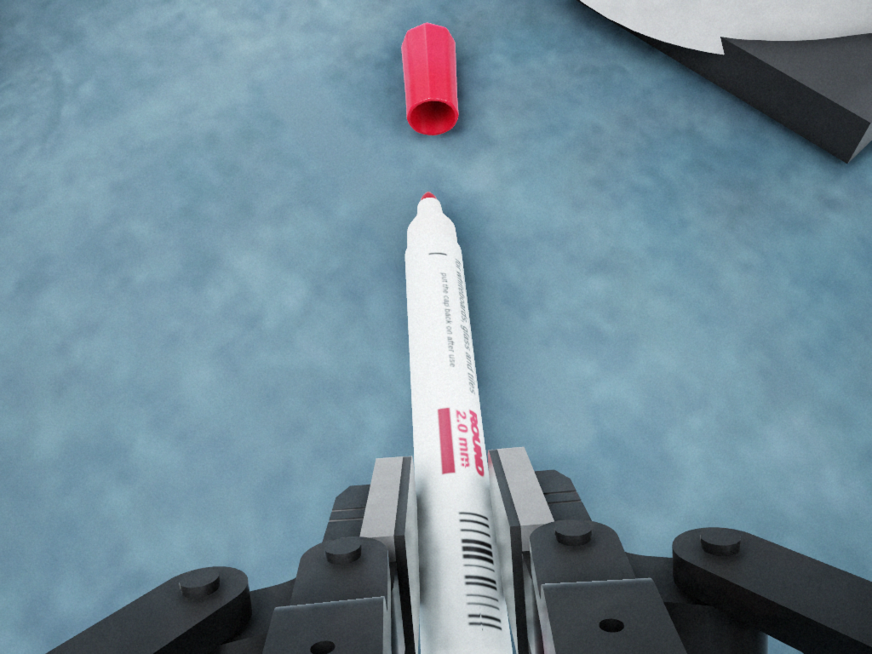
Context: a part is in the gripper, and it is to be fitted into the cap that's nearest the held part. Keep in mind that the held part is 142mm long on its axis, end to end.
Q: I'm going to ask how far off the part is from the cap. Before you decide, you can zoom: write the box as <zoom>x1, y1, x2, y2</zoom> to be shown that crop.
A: <zoom>320, 90, 580, 350</zoom>
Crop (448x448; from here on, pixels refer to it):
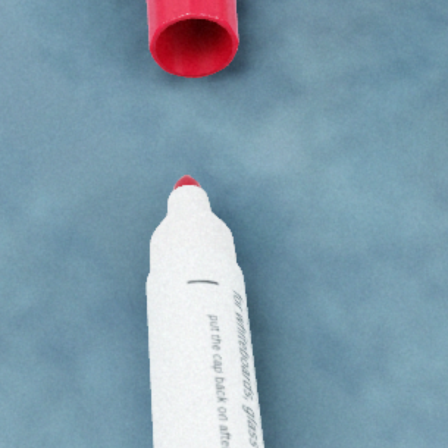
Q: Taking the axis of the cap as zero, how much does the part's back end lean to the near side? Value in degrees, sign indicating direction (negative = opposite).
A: 14
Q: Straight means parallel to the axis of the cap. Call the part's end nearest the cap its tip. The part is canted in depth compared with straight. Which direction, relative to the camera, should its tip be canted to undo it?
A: Toward the camera
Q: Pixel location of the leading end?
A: [186, 178]
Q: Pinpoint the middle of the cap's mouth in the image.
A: [194, 47]
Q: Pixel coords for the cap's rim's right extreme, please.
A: [233, 44]
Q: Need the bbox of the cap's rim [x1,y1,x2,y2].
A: [155, 18, 232, 74]
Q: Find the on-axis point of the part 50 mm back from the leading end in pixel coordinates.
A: [204, 397]
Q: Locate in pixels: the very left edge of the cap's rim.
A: [155, 49]
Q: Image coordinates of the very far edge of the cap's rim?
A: [195, 74]
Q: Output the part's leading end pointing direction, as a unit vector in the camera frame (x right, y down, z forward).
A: [-0.06, -0.71, 0.70]
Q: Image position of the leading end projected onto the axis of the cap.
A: [202, 177]
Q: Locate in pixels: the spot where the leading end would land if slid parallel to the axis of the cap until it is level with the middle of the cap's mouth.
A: [179, 48]
